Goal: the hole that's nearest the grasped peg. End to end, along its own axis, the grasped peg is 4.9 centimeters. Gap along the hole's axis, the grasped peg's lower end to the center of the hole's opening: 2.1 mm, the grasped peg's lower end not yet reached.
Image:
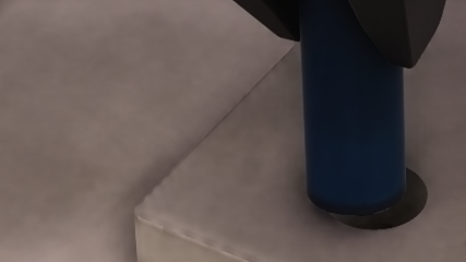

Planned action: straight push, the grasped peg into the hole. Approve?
Not yet. Tilt the grasped peg's top 8° toward the camera, pivoting on its bottom. Move the grasped peg 2.9 mm right and 1.4 mm away from the camera. Then guide it straight in.
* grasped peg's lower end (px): (356, 191)
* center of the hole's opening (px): (374, 194)
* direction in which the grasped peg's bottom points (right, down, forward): [0.07, 0.82, 0.56]
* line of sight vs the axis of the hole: 49°
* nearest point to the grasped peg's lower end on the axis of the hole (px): (374, 184)
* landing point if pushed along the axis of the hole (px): (356, 200)
